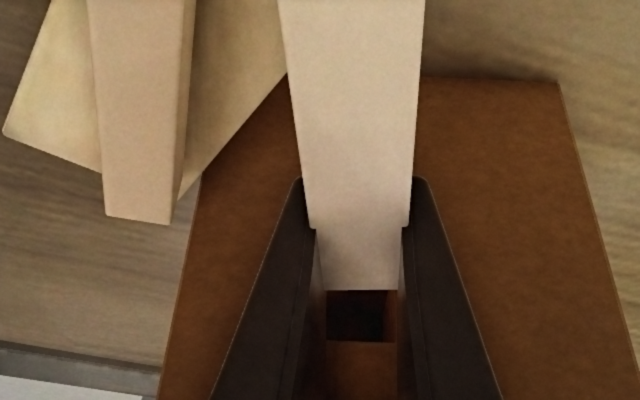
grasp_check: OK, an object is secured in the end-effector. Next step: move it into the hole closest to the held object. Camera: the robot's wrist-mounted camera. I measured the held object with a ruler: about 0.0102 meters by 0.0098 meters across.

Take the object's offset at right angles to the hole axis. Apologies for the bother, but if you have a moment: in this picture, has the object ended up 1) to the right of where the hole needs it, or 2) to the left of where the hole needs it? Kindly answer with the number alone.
1
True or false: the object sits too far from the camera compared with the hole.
False
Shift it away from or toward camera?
Away
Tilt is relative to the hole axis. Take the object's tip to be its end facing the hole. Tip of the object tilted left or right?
Right
